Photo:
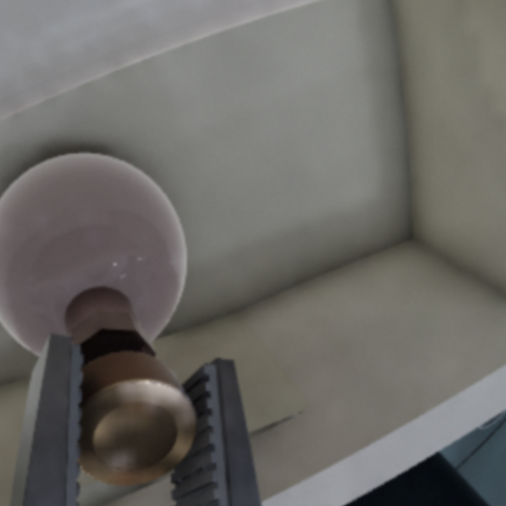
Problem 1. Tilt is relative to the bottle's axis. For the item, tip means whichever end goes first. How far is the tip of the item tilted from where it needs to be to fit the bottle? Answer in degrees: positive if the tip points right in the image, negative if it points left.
-3°
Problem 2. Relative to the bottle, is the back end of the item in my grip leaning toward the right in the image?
Yes
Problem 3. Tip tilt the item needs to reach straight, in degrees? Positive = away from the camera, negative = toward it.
-5°
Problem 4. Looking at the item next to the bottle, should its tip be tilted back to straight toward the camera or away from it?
Its tip should be tilted back toward the camera.
